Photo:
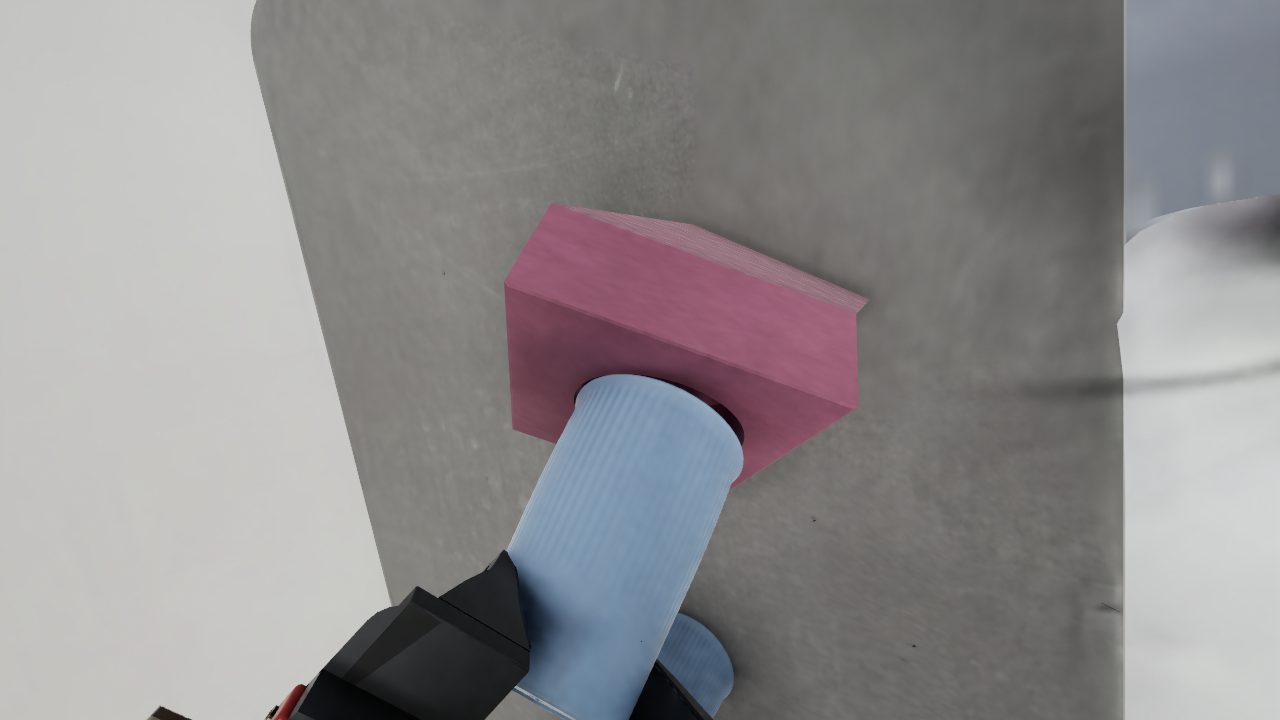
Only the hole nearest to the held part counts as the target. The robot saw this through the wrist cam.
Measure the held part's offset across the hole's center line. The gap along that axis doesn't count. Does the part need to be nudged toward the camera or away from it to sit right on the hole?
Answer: Away from it
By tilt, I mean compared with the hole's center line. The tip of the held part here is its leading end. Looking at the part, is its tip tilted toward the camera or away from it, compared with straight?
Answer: away
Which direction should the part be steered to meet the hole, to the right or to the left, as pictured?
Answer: It should be steered to the left.
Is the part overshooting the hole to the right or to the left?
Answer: right
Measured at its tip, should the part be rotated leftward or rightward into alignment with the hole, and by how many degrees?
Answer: Leftward, 8°
